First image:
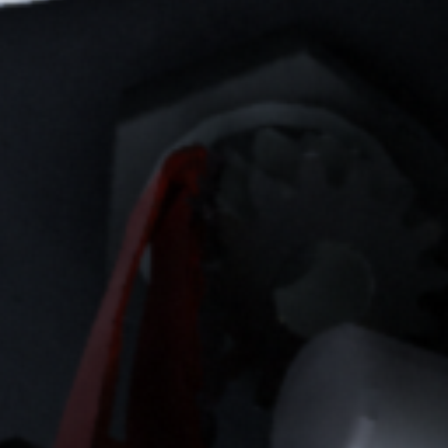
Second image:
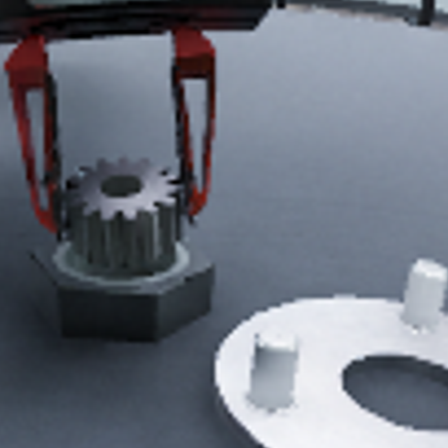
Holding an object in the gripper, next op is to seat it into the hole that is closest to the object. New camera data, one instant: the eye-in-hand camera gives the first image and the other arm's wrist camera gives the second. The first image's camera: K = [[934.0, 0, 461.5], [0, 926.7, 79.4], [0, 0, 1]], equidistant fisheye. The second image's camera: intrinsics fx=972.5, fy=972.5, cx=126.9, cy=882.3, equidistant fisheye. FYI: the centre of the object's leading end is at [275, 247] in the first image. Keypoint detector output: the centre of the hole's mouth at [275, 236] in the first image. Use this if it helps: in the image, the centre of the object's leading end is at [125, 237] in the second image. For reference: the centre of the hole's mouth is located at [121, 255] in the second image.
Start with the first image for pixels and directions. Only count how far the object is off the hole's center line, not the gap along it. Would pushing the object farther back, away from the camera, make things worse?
No

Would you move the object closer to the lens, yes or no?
No

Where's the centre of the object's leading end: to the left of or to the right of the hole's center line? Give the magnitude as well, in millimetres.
0.4 mm left

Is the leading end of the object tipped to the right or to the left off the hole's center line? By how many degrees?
12.2° left

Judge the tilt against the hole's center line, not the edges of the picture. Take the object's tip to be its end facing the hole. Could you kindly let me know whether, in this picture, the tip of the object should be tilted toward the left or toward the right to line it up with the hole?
The tip should be tilted toward the right.

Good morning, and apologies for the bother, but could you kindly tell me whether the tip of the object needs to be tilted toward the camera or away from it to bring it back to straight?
Toward

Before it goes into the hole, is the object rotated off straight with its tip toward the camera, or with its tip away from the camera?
It's rotated with its tip away from the camera.

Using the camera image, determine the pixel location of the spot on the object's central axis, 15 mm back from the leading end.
[302, 271]

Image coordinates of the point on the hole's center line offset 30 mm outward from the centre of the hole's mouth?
[297, 318]

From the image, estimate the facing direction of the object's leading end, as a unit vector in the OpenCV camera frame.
[-0.46, -0.10, 0.88]

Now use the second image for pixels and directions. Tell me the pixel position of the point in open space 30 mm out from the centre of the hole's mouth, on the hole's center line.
[121, 187]

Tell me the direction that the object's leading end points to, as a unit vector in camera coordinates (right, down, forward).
[0.06, 0.24, 0.97]

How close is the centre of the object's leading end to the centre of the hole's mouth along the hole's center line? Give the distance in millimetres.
8.8 mm

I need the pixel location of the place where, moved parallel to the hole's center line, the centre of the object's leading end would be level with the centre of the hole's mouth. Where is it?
[125, 257]

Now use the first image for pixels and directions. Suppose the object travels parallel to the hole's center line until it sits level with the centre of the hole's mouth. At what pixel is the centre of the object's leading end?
[270, 226]
